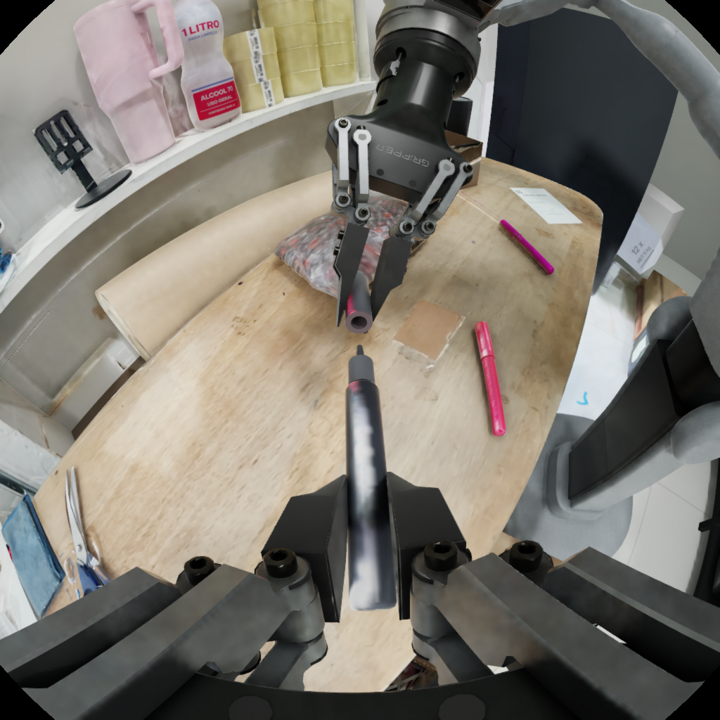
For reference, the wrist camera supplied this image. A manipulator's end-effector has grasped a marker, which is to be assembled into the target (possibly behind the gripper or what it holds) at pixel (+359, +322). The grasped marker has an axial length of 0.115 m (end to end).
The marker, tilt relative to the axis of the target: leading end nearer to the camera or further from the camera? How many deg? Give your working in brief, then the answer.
If it were straight, the marker would be seen about 41° from end-on
It's seen about 41° from end-on
Its tail end leans 41 - 41 = 0°
Answer: 0°
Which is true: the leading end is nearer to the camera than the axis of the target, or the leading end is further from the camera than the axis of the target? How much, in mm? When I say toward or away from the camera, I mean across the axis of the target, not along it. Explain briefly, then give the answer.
Leading end at (359, 346), target at (359, 322)
Gap along the axis ≈ 25.1 mm
Pushed straight in, it lands at (358, 316)
Its miss has a component of 6.6 px nearer to the camera
Scale that way ≈ 1.46 px/mm
Offset = 6.6 / 1.46 = 4.5 mm
Answer: Nearer, 4.5 mm
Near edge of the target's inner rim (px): (358, 316)
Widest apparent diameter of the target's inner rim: 16 px
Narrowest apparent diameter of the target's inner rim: 13 px
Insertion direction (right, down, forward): [-0.04, -0.69, 0.72]
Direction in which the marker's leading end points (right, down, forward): [-0.03, -0.68, 0.73]
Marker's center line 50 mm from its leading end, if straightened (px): (364, 433)
